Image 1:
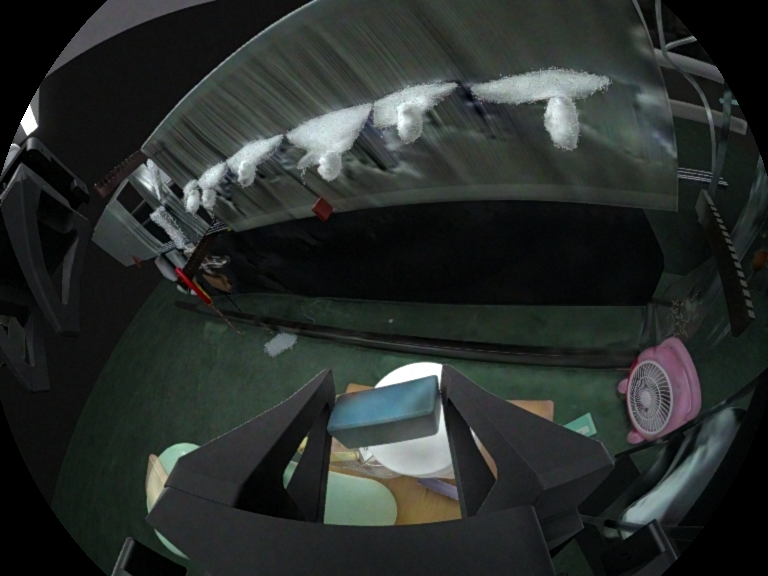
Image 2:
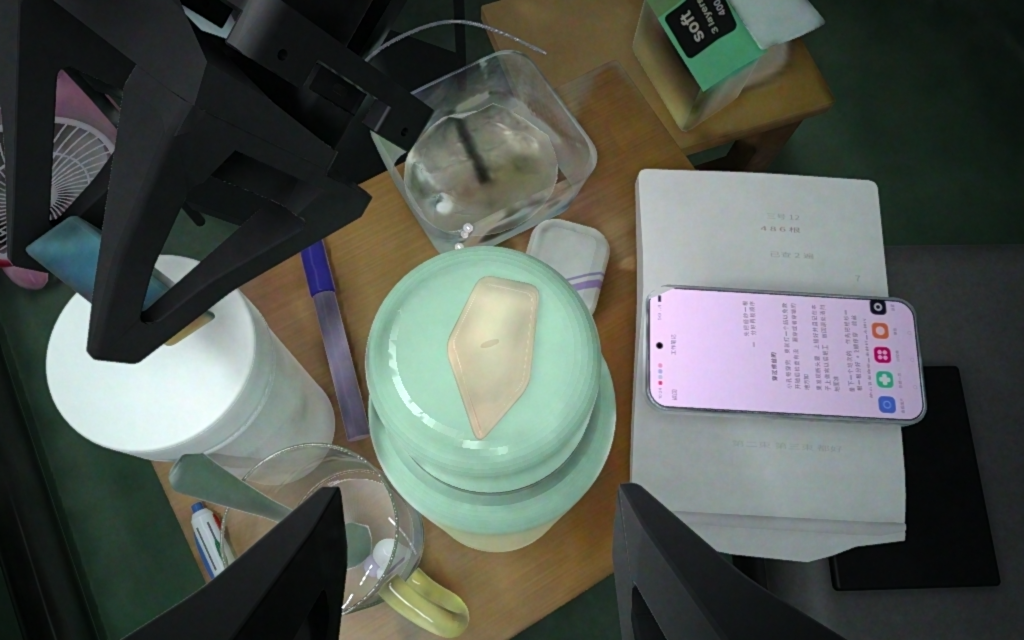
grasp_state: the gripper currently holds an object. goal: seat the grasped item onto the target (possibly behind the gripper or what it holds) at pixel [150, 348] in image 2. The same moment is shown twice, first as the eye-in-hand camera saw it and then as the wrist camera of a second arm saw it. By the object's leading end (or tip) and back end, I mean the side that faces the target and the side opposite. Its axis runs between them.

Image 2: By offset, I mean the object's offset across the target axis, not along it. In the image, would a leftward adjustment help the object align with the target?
Yes
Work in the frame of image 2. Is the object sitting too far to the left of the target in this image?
No
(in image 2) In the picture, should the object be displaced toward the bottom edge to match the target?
Yes
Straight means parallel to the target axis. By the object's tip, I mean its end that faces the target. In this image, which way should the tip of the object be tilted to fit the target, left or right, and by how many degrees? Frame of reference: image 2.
Left, 9 degrees
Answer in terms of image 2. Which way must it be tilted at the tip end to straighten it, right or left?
left
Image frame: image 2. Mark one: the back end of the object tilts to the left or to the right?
left
